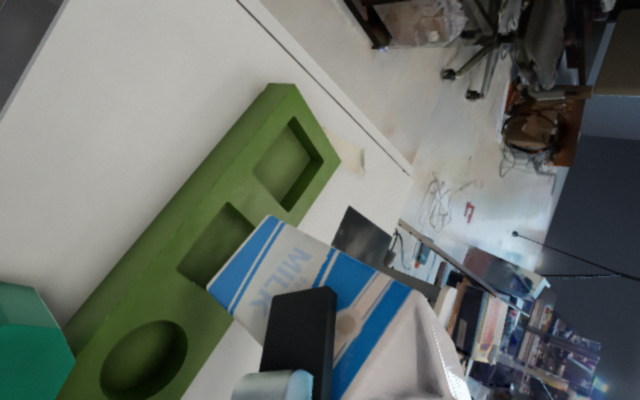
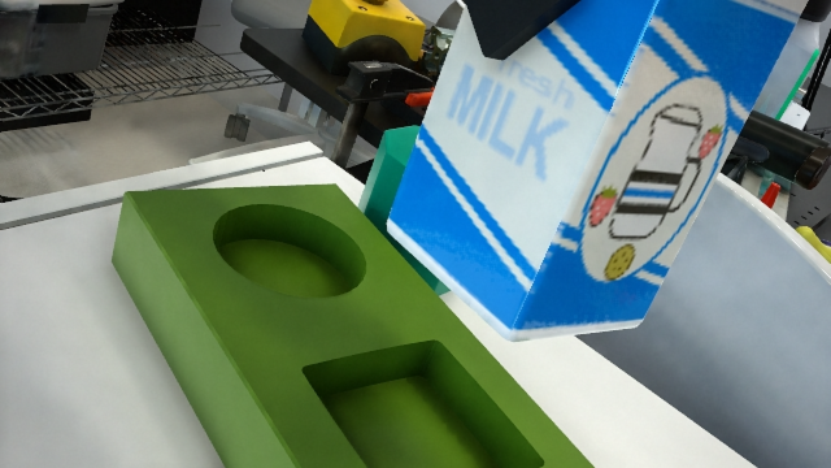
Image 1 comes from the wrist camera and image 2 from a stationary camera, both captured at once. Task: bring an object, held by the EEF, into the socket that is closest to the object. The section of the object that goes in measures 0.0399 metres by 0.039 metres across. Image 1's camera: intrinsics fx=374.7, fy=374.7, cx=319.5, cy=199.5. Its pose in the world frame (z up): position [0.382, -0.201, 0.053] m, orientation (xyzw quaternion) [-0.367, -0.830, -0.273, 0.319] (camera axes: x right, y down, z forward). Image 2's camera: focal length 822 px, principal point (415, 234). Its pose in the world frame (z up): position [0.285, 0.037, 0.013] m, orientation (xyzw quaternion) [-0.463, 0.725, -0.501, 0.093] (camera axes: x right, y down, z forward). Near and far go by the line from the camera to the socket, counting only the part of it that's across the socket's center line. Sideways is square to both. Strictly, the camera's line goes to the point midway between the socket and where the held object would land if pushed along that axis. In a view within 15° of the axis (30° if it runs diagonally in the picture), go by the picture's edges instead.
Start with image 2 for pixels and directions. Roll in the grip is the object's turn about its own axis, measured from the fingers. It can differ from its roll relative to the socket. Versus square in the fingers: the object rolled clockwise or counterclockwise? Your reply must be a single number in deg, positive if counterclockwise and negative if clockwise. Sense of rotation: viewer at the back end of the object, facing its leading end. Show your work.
Across its leading end, its midline runs from (451, 232) to (578, 338)
Square in the fingers, that would run from (448, 232) to (580, 338)
So it's rolled about 2° clockwise
Answer: -2
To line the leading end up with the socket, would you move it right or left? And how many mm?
Left, 4.0 mm
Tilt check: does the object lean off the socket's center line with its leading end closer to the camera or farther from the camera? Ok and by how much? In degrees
Closer, 7°
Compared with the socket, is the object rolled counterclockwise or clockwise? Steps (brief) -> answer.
Across its leading end, its midline runs from (451, 232) to (578, 338)
Matched to the socket, that would run from (449, 232) to (580, 338)
So it's rolled about 2° clockwise
Answer: Clockwise
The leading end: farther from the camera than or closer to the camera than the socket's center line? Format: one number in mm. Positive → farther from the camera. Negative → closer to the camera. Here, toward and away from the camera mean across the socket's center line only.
5.7
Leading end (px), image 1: (262, 271)
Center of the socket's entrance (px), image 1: (226, 253)
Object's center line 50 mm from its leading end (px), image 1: (338, 327)
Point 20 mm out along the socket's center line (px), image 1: (250, 266)
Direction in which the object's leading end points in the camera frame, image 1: [-0.64, -0.25, 0.72]
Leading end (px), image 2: (509, 281)
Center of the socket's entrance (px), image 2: (423, 415)
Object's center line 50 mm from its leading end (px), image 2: (615, 37)
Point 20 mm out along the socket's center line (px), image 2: (456, 344)
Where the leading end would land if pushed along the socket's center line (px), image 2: (447, 408)
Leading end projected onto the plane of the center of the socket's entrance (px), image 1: (218, 247)
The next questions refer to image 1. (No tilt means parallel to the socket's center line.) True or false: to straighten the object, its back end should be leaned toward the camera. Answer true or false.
false
